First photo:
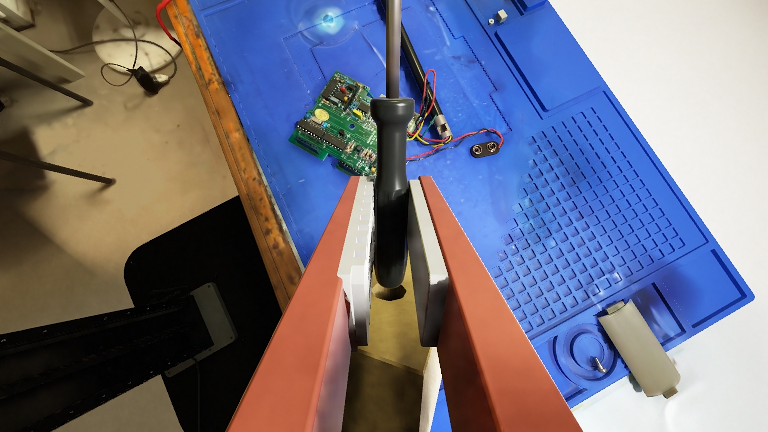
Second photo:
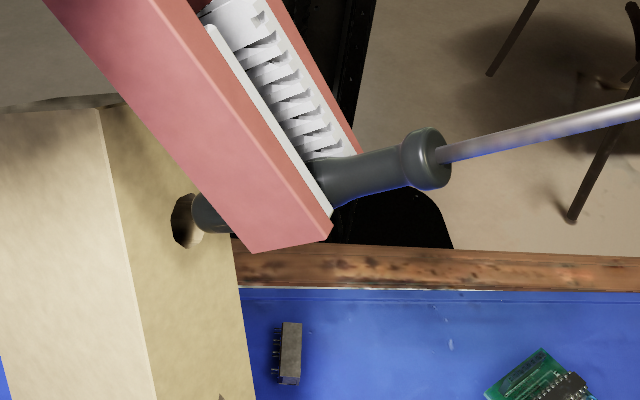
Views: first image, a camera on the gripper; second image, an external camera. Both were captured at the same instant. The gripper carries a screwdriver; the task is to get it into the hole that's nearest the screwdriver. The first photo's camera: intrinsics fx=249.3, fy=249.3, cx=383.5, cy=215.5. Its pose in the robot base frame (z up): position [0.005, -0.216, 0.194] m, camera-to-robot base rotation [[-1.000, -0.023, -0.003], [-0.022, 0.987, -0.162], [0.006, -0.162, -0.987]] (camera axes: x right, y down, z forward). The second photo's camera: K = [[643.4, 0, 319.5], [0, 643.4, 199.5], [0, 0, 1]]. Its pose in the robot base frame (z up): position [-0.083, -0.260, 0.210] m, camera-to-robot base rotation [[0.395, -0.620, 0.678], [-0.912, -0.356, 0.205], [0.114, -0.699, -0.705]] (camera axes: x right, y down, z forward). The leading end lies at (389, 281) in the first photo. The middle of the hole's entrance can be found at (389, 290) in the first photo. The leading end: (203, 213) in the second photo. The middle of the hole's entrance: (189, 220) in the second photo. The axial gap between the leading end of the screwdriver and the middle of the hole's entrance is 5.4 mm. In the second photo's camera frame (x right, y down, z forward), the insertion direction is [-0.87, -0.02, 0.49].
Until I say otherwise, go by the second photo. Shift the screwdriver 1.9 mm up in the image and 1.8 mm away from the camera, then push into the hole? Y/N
No. That move goes the wrong way. Swing the screwdriver's rear end 11 degrees down in the image and 8 degrees away from the camera, pivoting on its leading end. Shift the screwdriver 1.9 mm down in the image and 1.8 mm away from the camera. Then slide it straight in.
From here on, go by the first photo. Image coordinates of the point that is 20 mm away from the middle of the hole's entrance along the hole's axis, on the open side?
(390, 240)
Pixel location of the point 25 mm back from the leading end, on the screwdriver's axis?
(390, 220)
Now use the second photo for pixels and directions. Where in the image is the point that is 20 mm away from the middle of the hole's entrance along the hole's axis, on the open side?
(261, 224)
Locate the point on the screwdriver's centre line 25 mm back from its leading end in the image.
(287, 192)
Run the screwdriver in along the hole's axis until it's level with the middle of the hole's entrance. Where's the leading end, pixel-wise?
(184, 212)
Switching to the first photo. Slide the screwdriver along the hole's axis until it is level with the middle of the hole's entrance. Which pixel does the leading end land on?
(389, 294)
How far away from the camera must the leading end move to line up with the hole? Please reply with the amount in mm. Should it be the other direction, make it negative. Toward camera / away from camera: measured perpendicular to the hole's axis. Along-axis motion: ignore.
2.6
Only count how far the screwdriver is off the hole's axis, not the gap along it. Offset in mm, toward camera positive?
2.6 mm
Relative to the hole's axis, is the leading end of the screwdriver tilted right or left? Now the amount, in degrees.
1 degree right
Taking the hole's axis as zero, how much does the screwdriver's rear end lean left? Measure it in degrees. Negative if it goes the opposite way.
1
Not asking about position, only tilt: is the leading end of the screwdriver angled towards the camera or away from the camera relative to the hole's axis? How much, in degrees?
14 degrees away
